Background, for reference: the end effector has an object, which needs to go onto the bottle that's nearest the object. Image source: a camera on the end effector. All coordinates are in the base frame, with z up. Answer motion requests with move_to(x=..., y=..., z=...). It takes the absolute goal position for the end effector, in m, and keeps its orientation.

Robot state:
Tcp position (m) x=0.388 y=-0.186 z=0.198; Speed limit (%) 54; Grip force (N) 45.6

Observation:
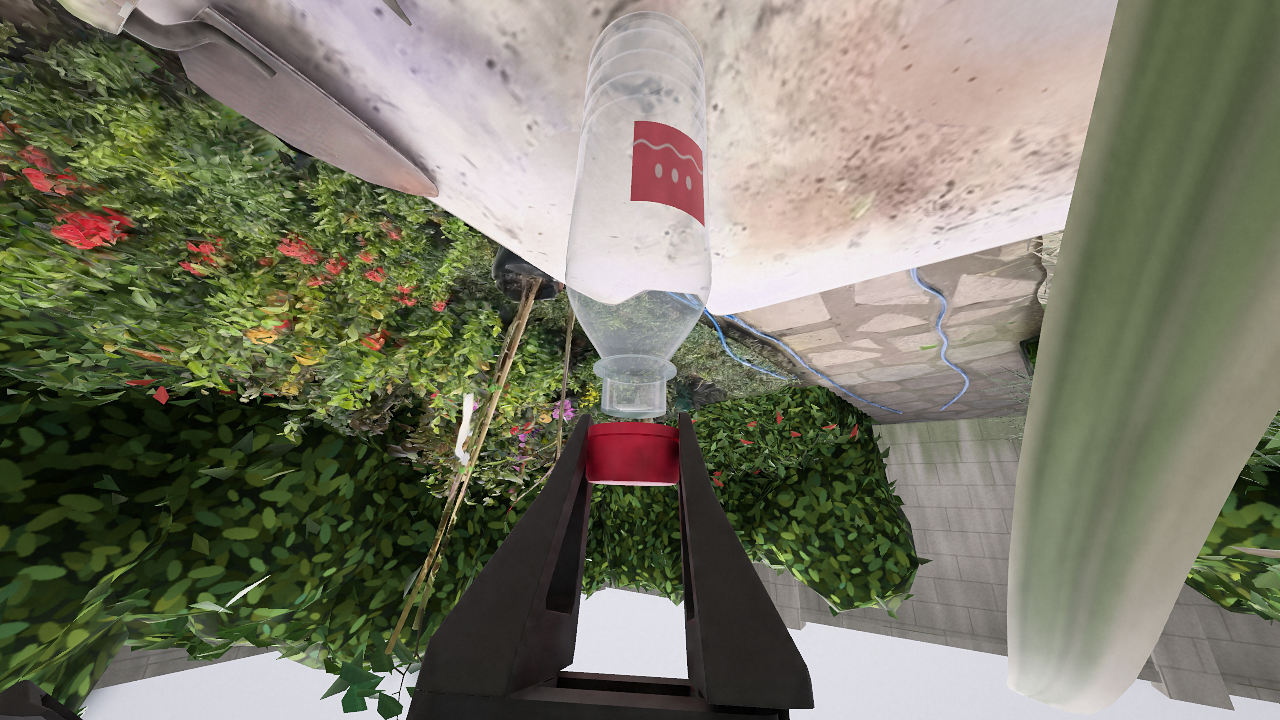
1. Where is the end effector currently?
x=0.388 y=-0.186 z=0.198

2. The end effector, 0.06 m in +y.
move_to(x=0.388, y=-0.126, z=0.198)
